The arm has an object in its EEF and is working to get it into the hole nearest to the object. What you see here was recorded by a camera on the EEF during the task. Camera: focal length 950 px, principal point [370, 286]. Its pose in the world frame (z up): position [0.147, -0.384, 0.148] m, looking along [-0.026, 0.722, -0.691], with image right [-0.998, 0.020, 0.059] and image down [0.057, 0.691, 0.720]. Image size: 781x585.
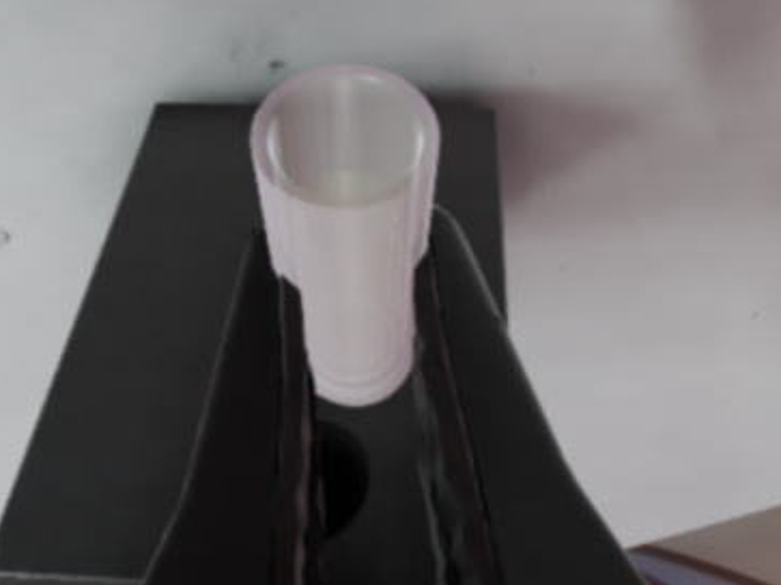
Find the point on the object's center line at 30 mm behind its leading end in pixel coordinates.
[347, 182]

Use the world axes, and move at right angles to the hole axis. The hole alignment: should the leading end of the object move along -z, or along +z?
+z

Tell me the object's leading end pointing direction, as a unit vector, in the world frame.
[0.01, 0.98, -0.21]

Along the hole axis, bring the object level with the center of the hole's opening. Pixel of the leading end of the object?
[357, 444]

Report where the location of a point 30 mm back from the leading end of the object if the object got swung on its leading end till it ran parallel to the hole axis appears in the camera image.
[341, 131]

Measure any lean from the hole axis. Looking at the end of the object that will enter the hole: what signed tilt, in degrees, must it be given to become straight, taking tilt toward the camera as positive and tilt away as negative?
12°

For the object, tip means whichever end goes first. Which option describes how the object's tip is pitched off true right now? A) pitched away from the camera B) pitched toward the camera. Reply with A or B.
A

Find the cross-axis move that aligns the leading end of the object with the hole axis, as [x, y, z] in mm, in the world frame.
[7.7, 0.0, 4.4]

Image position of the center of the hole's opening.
[298, 477]

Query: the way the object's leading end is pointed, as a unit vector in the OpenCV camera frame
[0.00, 0.52, 0.85]

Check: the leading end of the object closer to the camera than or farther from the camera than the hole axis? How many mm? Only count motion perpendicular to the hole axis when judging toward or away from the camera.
farther, 4.0 mm

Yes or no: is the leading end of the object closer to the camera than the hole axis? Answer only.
no

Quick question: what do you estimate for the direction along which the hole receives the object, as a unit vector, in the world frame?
[0.00, 1.00, 0.00]

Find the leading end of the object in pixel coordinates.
[352, 345]

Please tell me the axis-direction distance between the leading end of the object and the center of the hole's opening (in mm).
19.8 mm
